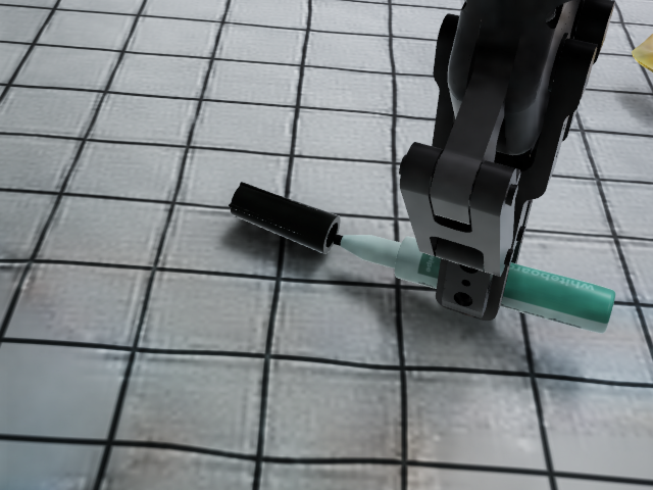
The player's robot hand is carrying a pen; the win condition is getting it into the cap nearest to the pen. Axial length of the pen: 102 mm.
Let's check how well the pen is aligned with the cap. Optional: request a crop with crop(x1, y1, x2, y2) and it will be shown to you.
crop(300, 180, 410, 290)
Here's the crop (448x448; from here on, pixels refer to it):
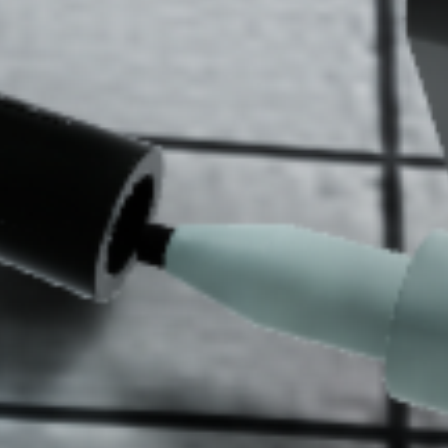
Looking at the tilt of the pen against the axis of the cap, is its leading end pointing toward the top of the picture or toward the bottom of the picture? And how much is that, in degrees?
6° down
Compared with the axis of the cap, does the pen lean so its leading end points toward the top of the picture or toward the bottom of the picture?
down
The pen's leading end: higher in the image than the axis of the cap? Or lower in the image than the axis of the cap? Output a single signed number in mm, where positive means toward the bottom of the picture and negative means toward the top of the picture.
1.0
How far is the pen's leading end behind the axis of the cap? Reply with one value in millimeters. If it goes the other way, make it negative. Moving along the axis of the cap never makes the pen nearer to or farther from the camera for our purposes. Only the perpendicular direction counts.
-1.4
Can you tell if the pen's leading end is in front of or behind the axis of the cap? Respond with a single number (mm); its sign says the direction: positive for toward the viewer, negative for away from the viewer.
1.4
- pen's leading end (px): (143,241)
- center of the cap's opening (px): (130,225)
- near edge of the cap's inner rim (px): (116,219)
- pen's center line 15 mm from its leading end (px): (291,281)
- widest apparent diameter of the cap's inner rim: 107 px
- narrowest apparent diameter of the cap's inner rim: 28 px
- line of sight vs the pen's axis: 70°
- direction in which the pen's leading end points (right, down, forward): [-0.91, -0.25, 0.34]
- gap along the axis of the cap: 2.2 mm
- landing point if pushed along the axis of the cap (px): (122,233)
